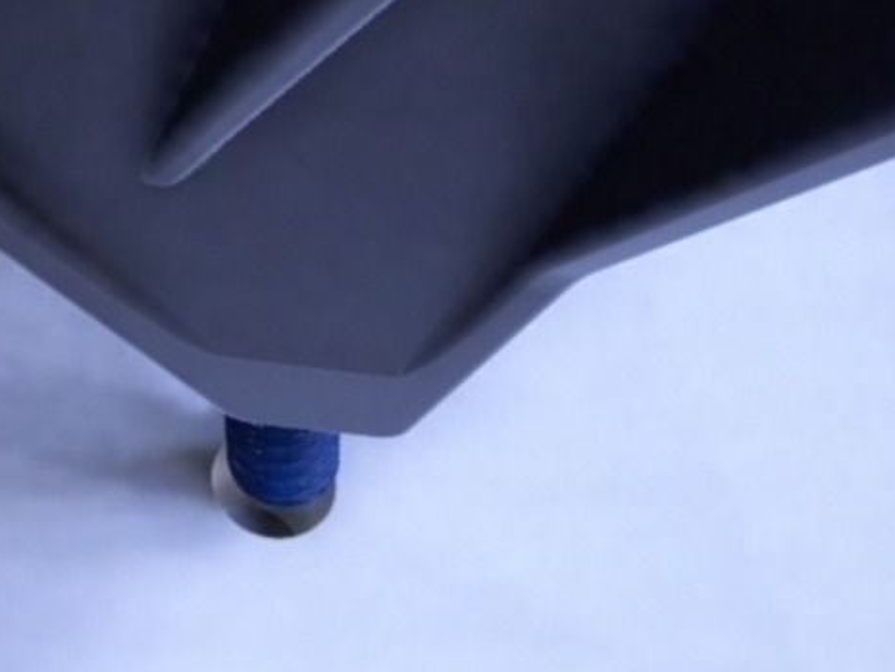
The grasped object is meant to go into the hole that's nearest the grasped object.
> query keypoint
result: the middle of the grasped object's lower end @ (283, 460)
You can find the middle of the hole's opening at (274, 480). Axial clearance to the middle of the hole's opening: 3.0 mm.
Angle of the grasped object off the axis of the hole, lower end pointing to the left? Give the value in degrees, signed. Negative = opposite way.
-9.5
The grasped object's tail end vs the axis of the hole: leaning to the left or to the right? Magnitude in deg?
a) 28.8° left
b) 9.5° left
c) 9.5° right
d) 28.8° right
b
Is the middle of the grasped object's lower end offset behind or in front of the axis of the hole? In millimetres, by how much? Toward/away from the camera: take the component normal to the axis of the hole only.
Behind, 0.2 mm
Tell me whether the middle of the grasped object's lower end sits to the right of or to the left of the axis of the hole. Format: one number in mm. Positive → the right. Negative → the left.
0.1
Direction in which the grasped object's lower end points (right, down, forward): [0.07, 0.51, 0.86]
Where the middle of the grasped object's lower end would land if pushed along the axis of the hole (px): (276, 478)
